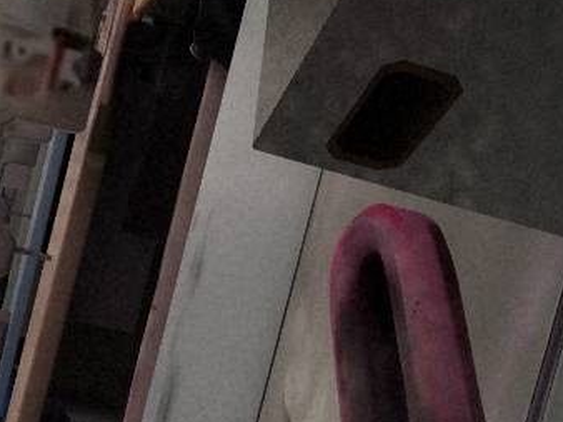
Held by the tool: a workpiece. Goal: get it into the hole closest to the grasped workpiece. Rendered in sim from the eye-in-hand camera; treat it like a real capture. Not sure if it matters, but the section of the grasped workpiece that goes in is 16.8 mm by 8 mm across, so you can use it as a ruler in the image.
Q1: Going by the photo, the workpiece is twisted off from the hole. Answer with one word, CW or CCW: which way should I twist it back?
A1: CCW

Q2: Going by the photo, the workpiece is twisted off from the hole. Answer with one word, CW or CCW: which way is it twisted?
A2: CW

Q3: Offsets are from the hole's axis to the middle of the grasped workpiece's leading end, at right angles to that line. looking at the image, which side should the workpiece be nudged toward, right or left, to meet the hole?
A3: right

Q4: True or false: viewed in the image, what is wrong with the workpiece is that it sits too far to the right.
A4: False

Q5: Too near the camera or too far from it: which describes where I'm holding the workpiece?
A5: Too near the camera.

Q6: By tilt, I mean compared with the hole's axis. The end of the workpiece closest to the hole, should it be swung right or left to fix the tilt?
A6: It should be swung right.

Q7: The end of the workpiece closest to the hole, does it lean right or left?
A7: It leans left.
